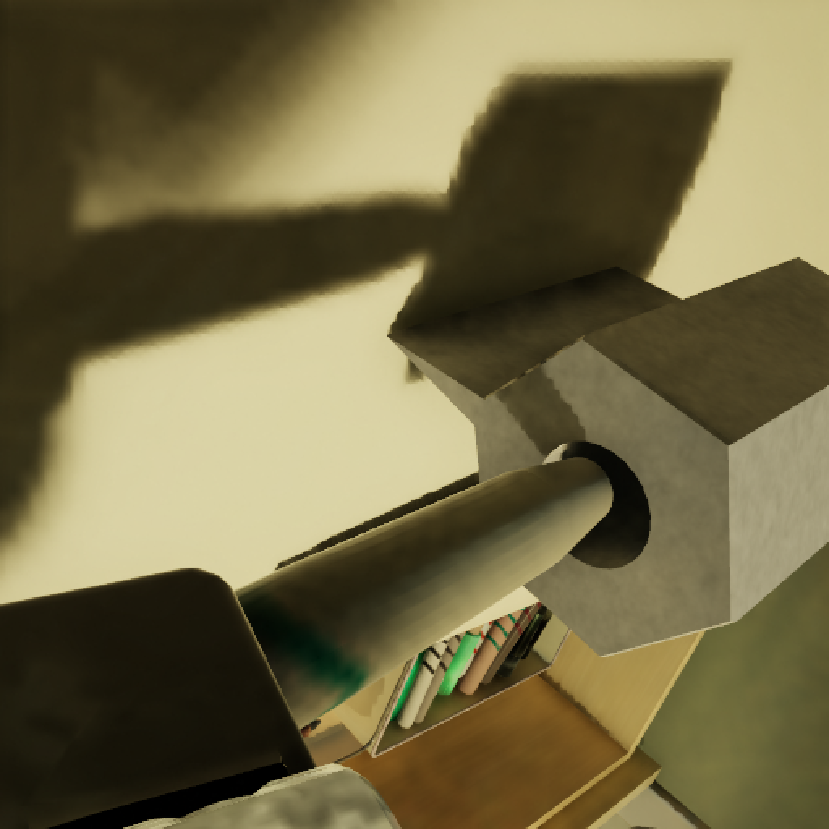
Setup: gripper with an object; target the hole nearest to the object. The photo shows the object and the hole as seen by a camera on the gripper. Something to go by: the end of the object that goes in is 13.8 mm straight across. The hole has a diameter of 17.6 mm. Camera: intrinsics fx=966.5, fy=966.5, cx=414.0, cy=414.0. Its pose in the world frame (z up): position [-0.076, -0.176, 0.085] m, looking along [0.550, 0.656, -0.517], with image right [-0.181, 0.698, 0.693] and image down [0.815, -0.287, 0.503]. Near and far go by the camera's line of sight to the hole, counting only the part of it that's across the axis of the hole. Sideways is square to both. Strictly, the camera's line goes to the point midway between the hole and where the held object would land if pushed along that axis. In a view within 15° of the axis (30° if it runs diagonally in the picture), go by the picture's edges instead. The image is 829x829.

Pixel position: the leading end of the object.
[586, 487]
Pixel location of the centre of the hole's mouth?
[591, 505]
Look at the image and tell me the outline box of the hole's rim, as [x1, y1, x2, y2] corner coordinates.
[537, 441, 650, 568]
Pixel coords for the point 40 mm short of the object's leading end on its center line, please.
[354, 611]
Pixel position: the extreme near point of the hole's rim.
[638, 479]
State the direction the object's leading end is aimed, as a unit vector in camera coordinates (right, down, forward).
[0.70, -0.26, 0.66]
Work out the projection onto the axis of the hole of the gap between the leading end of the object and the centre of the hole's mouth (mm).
1.8 mm
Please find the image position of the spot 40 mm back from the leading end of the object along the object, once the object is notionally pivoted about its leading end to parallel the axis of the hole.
[359, 613]
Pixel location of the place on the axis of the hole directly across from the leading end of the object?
[583, 510]
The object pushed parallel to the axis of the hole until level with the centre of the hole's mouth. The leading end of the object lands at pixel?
[594, 483]
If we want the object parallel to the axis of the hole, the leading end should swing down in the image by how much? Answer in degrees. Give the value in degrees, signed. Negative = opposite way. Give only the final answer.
-0.5
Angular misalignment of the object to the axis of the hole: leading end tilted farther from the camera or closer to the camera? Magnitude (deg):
closer, 0.9°
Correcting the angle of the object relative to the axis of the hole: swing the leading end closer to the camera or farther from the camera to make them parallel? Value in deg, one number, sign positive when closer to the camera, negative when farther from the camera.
-0.9
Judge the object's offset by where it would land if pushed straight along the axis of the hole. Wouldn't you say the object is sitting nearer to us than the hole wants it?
Yes
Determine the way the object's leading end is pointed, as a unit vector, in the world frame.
[0.02, 1.00, 0.02]
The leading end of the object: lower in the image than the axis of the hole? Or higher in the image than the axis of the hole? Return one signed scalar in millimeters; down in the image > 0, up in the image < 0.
-2.3
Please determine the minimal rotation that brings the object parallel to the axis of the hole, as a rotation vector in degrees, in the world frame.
[-1, 0, 0]
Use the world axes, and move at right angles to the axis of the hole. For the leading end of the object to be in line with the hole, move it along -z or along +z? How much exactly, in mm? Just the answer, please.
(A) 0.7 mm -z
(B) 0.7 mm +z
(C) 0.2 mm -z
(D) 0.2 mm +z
B
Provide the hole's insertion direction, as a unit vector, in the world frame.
[0.03, 1.00, 0.00]
